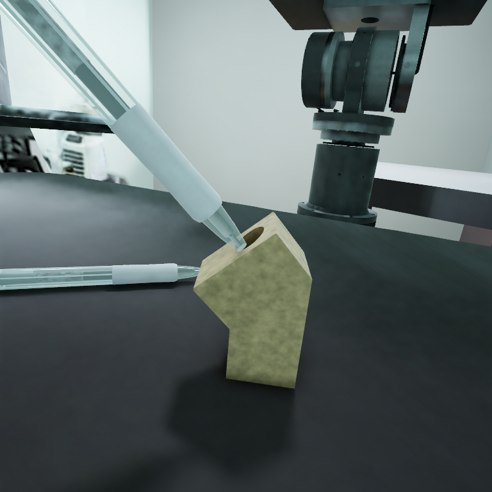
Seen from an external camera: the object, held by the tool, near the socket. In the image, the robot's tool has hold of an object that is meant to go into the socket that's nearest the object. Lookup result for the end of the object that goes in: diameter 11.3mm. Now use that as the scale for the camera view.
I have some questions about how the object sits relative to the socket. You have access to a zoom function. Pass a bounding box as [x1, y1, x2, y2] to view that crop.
[140, 160, 280, 300]
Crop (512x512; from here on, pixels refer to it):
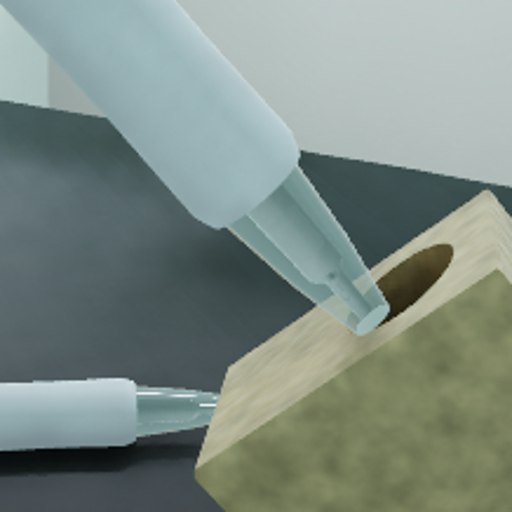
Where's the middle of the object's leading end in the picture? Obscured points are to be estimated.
[372, 319]
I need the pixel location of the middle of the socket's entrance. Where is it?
[399, 287]
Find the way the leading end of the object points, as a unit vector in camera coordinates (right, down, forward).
[0.62, 0.70, 0.35]
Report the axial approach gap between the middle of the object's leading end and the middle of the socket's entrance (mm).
1 mm
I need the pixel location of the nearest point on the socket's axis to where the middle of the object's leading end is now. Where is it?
[393, 280]
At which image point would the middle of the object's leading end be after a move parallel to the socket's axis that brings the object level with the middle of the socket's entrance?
[378, 327]
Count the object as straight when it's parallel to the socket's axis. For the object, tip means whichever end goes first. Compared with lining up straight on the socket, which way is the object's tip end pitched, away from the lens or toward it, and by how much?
Away from the lens, 2°
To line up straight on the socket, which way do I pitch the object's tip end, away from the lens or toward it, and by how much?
Toward the lens, 2°
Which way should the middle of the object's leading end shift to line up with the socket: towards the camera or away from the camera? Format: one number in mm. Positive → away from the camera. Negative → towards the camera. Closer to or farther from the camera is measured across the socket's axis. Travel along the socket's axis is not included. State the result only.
6
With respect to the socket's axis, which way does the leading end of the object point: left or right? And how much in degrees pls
Right, 2°
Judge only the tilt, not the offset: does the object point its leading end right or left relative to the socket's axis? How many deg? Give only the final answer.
Right, 2°
